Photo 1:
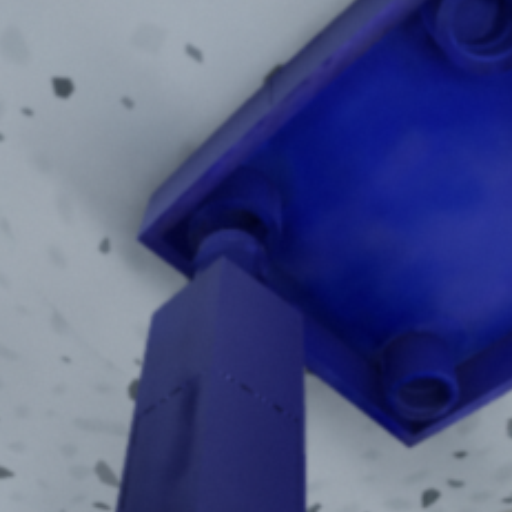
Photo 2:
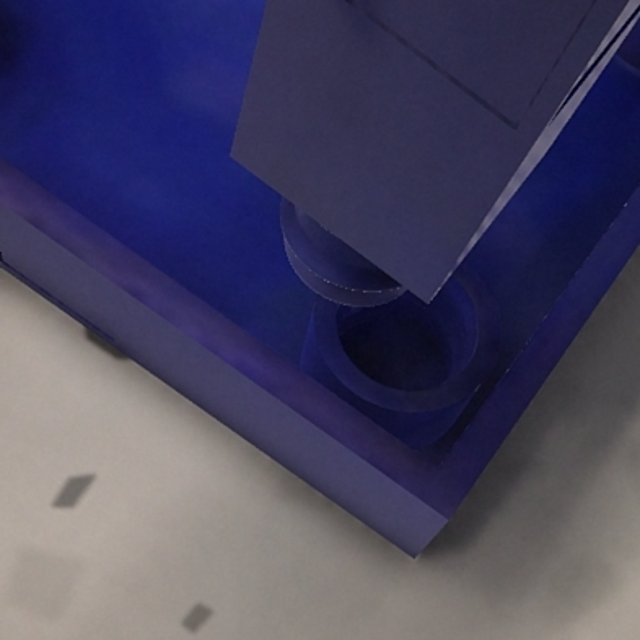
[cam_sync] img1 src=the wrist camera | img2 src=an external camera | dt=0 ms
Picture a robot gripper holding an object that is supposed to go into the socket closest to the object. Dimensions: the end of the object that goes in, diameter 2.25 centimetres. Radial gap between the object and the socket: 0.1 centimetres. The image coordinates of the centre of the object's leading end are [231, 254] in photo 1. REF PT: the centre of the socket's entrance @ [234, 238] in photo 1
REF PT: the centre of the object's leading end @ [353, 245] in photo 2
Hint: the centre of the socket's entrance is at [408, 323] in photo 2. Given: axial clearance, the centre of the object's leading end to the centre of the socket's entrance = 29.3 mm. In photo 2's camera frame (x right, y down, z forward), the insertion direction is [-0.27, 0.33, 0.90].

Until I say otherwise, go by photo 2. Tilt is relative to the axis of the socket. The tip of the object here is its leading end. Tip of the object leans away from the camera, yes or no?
No

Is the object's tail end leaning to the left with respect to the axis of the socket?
no

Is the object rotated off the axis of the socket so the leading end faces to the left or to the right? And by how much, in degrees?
4 degrees left

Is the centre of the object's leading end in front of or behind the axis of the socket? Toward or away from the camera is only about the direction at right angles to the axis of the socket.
in front

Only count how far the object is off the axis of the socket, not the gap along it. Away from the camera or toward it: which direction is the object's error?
Toward the camera.

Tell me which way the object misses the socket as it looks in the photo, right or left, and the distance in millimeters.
Left, 12.4 millimeters

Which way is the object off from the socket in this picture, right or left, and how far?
Left, 12.4 mm
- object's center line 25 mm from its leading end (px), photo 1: [227, 312]
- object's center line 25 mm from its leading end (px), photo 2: [396, 156]
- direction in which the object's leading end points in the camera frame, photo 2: [-0.34, 0.35, 0.87]
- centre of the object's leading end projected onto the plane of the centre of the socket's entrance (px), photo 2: [330, 322]
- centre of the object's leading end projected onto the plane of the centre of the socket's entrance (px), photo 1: [237, 205]
